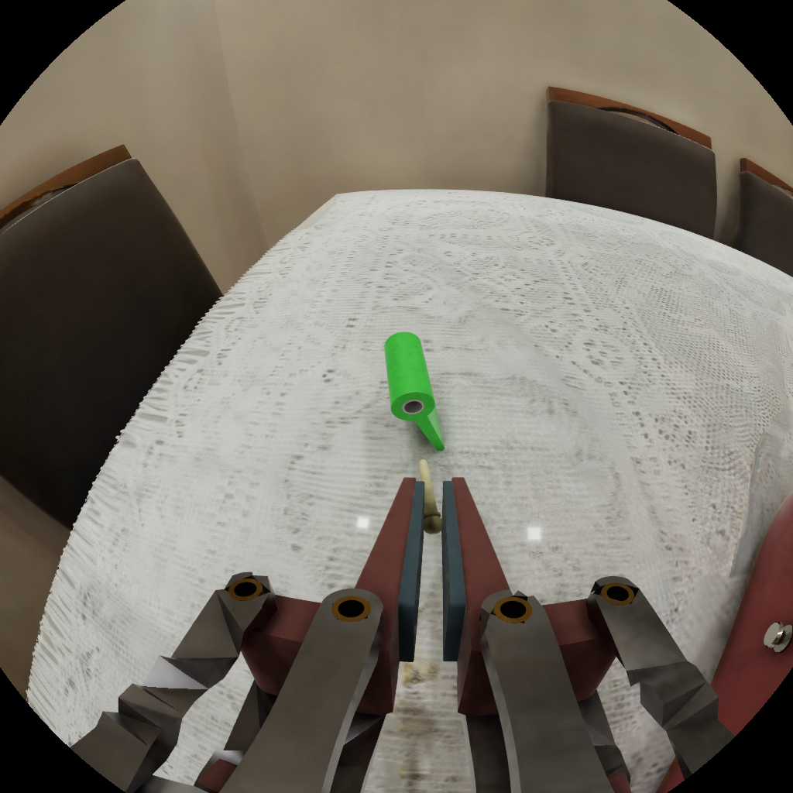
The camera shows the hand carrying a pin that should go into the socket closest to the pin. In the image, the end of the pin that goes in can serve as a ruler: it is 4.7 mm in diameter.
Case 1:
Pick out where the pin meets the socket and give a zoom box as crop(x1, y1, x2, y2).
crop(330, 360, 550, 580)
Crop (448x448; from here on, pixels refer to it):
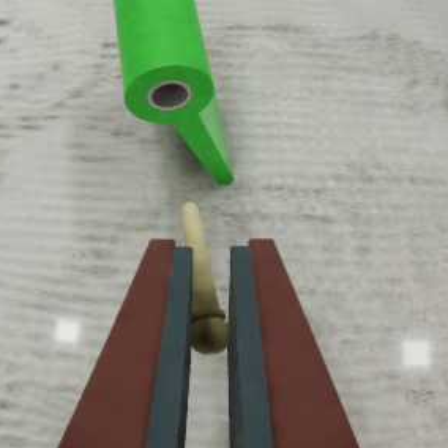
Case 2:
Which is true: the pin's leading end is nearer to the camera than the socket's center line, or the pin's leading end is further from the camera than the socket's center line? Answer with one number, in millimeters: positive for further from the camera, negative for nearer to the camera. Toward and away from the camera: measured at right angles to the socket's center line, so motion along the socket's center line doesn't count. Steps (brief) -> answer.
Leading end at (189, 205), socket at (169, 95)
Gap along the axis ≈ 29.9 mm
Pushed straight in, it lands at (169, 88)
Its miss has a component of 7.2 px nearer to the camera
Scale that way ≈ 2.9 px/mm
Offset = 7.2 / 2.9 = 2.5 mm
Answer: -2.5
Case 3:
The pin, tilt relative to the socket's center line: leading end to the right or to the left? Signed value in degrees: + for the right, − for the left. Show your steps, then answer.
Leading end at (189, 205)
30 mm back along its center line: (213, 352)
If it were straight, that would be at (212, 353)
The difference has a component of 0.4 px to the right
At about 5.88 px/mm, that's 0.4 / 5.88 = 0.1 mm
Its rear end leans asin(0.1 / 30) = 0° that way
Answer: 0
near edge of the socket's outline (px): (167, 83)
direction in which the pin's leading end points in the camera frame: [-0.10, -0.74, 0.67]
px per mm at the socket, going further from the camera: 2.9
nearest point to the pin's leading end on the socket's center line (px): (188, 212)
